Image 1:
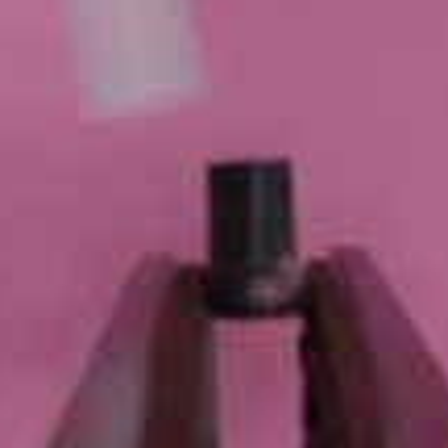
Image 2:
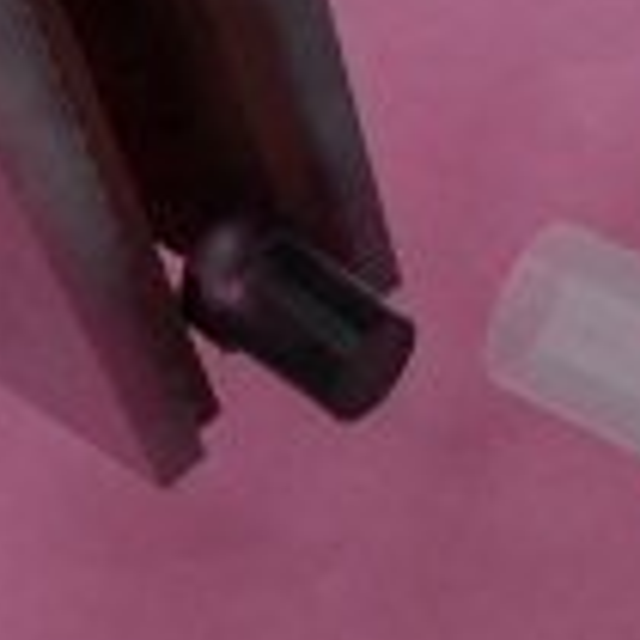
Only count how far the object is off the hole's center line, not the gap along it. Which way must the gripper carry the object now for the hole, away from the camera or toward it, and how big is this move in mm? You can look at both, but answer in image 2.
Away from the camera, 1.2 mm.

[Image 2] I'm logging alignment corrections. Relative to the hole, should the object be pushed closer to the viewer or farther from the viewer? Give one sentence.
It should be pushed farther from the viewer.

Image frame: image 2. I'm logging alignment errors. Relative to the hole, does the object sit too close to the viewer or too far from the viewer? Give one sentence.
It sits too close to the viewer.

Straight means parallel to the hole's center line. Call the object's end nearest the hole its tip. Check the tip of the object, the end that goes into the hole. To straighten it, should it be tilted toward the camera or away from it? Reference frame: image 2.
Away from it

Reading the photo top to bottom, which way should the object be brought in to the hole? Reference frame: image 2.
Toward the top

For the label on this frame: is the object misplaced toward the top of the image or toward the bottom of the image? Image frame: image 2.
Bottom

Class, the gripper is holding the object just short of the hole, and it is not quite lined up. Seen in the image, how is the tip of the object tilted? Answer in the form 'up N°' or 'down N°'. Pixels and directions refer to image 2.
down 8°

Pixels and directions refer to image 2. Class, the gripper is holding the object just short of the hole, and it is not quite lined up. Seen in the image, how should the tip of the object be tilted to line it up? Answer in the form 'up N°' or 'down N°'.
up 8°
